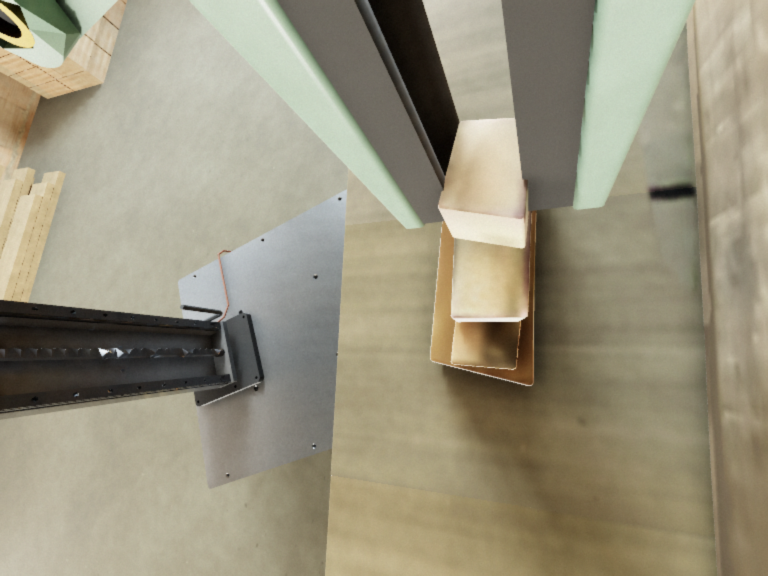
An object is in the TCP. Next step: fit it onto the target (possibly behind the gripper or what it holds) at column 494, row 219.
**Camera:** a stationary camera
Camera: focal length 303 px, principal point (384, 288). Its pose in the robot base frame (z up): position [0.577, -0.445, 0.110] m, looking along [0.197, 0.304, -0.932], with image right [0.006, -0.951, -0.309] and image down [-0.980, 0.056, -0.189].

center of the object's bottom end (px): (495, 202)
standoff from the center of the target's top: 8.7 mm
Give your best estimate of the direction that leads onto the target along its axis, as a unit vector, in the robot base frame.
[0.00, 0.00, -1.00]
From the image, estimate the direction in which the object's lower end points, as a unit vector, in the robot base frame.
[-0.14, -0.16, -0.98]
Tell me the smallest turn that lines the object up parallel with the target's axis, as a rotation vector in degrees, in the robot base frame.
[9, -8, 0]
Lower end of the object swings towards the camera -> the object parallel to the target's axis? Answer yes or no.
no
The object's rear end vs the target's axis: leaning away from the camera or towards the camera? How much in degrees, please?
7° away
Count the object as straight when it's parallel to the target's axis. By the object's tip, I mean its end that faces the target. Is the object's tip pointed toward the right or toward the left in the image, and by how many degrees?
Toward the right, 10°
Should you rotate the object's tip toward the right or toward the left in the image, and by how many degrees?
Toward the left, 10°
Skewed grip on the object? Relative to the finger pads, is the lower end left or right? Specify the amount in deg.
0°
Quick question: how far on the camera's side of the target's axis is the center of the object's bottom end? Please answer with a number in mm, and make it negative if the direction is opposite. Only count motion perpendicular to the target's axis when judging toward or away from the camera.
-0.1
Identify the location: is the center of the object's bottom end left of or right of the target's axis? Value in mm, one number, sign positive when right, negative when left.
-0.1
